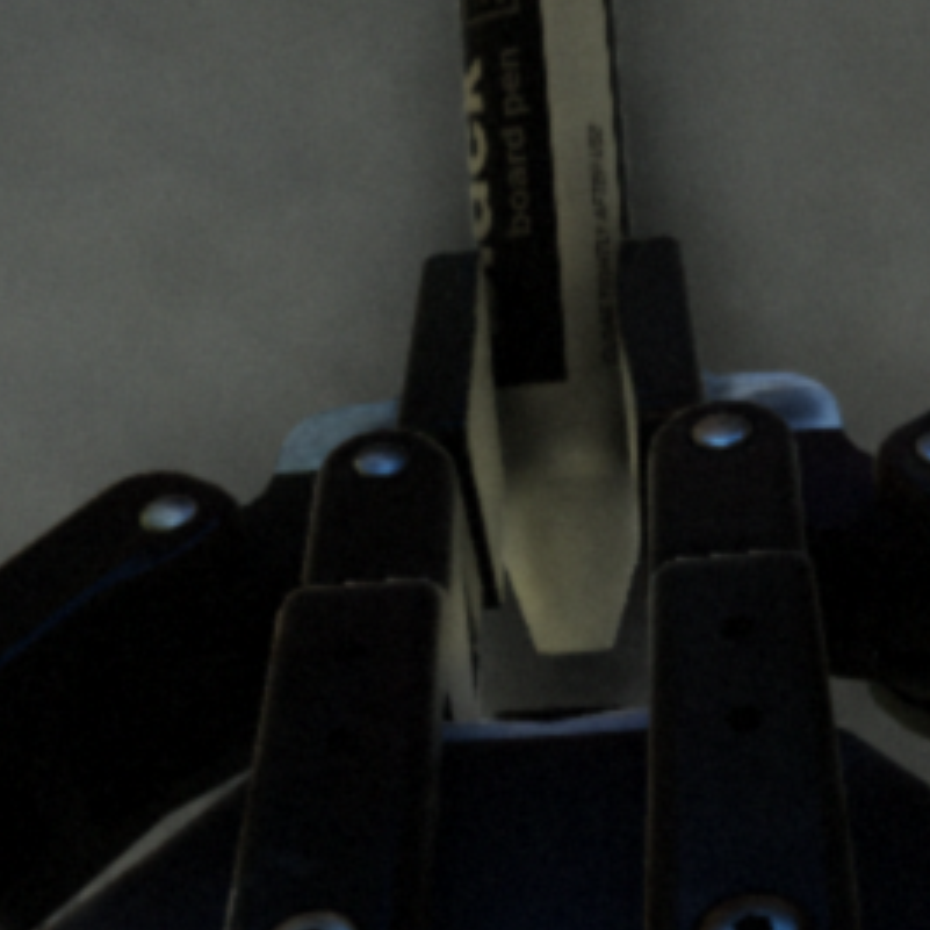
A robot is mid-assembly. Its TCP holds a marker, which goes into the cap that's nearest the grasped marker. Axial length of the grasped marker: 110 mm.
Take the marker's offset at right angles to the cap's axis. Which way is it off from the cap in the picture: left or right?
Right

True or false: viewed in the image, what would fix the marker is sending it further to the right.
False

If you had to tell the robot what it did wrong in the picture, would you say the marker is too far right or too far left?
I'd say it's too far right.

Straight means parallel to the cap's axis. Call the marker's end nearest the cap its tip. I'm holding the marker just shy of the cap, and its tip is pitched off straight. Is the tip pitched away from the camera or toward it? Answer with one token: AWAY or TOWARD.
AWAY

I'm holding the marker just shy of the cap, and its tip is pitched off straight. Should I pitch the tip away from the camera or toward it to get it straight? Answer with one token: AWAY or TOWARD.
TOWARD
